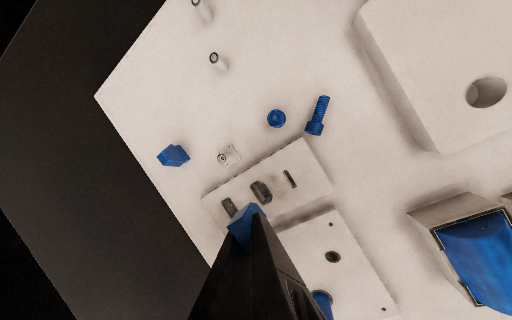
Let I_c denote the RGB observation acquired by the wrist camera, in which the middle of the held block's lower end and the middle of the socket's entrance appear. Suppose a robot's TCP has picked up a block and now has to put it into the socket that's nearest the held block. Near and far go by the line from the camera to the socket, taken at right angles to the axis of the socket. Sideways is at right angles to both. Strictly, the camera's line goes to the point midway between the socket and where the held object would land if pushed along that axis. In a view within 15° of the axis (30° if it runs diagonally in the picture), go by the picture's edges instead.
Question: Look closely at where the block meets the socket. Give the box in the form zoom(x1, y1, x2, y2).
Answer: zoom(200, 170, 300, 270)
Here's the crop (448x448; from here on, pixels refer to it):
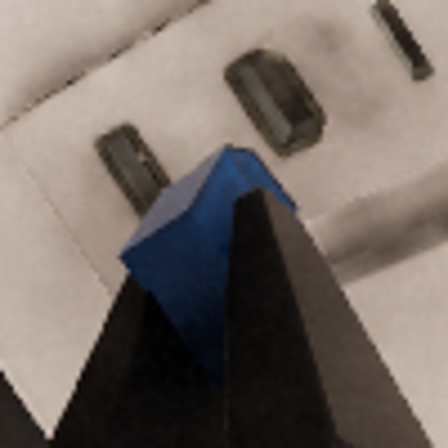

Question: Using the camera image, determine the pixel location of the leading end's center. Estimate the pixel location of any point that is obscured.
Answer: x=254, y=192

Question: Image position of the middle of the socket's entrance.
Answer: x=278, y=101

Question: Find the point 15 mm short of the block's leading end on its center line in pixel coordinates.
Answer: x=228, y=249

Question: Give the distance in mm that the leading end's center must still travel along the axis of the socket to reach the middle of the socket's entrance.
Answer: 31.3 mm

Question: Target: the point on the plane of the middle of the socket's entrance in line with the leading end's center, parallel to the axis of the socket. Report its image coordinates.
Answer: x=290, y=108

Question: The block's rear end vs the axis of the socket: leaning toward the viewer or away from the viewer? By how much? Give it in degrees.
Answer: Toward, 1°

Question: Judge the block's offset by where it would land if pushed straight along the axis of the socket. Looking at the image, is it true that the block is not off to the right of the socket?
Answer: No

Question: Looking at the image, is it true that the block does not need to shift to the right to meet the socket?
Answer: Yes
